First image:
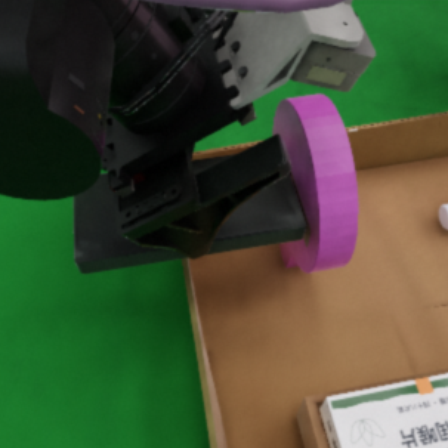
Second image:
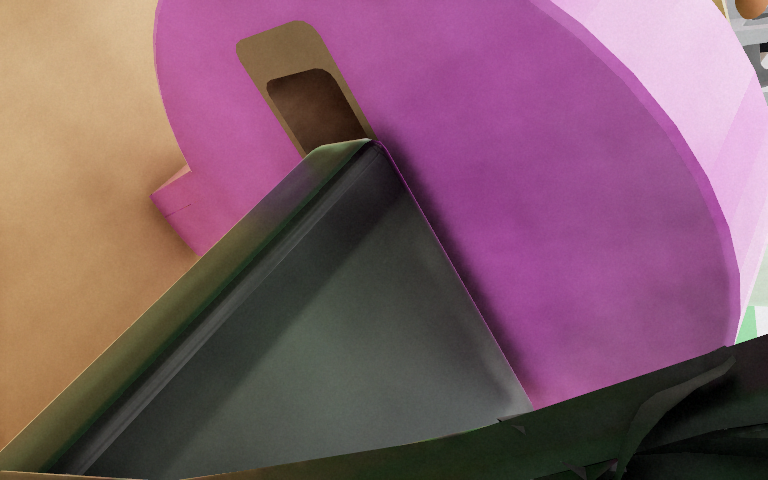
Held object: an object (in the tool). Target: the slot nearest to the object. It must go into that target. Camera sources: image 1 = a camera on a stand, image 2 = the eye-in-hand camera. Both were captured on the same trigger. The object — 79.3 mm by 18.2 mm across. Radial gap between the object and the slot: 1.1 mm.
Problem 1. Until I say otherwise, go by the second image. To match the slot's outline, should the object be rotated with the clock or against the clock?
with

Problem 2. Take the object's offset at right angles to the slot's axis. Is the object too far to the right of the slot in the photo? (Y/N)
Y
